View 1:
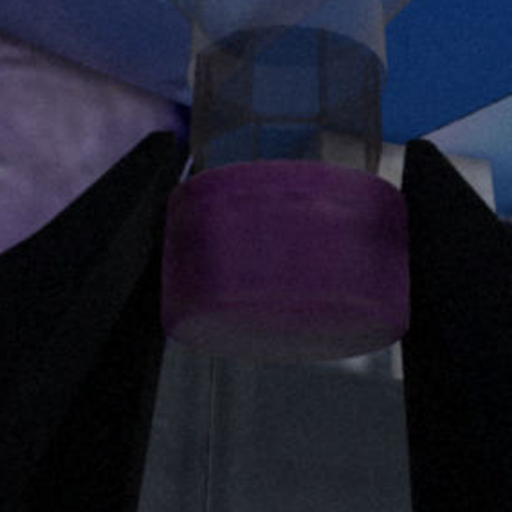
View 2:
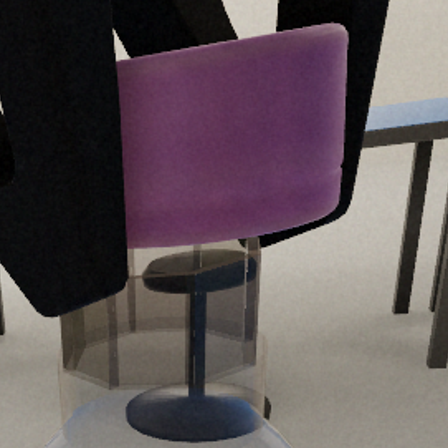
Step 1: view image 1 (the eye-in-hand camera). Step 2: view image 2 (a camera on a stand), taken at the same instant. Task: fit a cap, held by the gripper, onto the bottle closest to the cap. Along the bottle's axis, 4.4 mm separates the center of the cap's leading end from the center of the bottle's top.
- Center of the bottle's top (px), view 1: [286, 162]
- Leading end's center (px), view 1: [286, 210]
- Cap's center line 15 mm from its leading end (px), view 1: [285, 322]
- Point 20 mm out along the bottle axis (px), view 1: [283, 315]
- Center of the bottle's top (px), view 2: [157, 253]
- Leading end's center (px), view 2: [188, 218]
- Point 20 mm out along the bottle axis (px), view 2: [156, 68]
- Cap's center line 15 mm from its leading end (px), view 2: [189, 69]
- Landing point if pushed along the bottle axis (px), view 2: [188, 257]
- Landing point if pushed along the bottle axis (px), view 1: [287, 179]
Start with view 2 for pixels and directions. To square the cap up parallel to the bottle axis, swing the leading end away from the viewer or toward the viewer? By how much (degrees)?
0°
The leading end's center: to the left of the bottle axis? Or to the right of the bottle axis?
Right
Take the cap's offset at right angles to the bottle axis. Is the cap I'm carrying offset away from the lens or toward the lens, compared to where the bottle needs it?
It's offset toward the lens.
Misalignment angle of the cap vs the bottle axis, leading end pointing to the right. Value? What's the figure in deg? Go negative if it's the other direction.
0
